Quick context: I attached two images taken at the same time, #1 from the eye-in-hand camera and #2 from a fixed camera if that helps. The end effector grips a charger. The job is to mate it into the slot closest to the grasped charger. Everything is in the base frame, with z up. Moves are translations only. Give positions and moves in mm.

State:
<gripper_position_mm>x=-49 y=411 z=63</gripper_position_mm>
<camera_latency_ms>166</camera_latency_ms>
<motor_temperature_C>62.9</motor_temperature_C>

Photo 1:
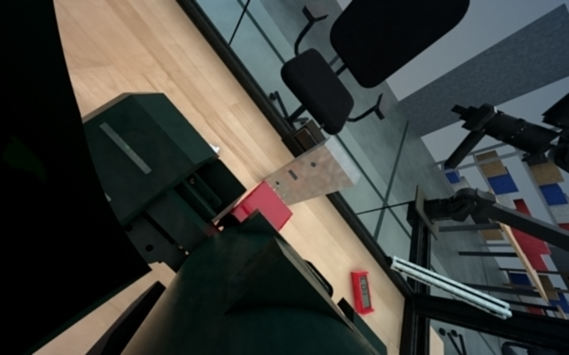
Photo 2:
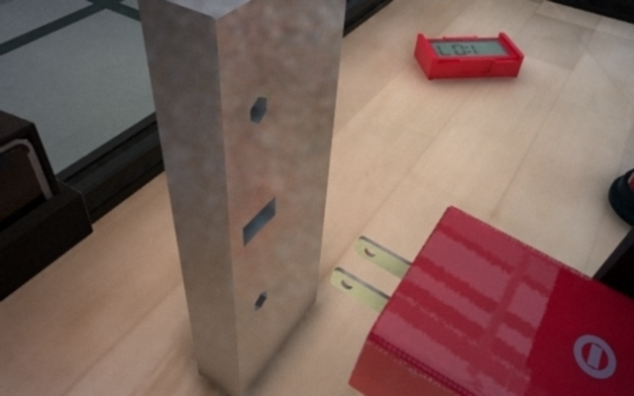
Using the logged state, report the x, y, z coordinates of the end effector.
x=-49 y=411 z=63
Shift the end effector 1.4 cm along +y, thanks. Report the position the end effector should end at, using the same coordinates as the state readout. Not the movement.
x=-49 y=425 z=63
